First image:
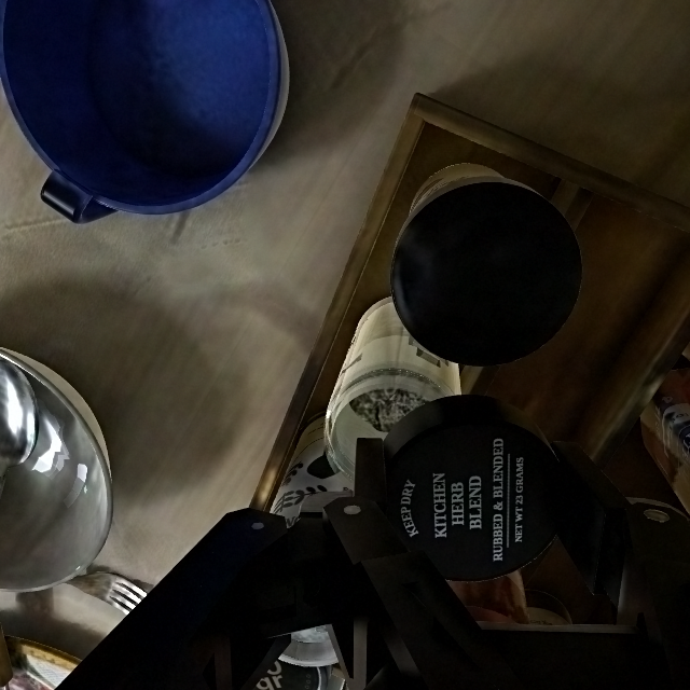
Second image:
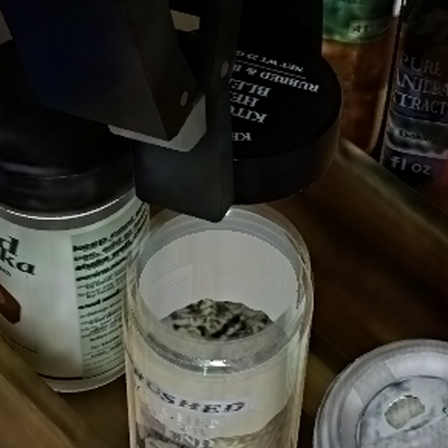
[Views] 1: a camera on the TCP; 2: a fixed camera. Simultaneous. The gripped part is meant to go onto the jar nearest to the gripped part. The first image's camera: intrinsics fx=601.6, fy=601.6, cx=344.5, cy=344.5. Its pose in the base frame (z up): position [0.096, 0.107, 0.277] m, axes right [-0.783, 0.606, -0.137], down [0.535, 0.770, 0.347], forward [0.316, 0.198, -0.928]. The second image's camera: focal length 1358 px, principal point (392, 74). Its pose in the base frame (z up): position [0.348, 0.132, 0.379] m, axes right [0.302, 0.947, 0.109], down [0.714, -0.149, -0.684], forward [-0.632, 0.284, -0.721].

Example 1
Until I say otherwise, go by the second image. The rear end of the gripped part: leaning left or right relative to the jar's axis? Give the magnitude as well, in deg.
right, 1°
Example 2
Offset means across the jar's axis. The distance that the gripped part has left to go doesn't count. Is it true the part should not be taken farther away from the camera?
Yes
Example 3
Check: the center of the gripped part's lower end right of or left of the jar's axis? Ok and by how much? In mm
right, 3 mm
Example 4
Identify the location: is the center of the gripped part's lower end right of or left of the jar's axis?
right
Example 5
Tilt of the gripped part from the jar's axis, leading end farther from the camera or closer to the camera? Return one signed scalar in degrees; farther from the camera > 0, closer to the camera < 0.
-7
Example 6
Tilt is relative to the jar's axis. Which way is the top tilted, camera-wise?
Away from the camera.
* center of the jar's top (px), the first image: (391, 445)
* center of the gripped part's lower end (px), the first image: (462, 475)
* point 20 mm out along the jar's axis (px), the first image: (386, 480)
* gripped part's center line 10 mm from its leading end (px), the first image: (468, 496)
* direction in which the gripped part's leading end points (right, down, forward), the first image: [0.02, -0.32, 0.95]
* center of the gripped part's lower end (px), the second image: (236, 132)
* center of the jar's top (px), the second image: (219, 266)
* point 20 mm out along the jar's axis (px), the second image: (221, 215)
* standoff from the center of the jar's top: 24 mm
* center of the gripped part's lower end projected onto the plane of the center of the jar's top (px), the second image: (233, 195)
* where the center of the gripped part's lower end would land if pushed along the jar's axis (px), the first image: (459, 433)
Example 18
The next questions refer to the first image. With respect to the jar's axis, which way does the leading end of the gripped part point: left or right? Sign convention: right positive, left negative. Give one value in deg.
-7
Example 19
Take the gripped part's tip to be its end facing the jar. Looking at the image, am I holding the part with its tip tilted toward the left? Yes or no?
Yes
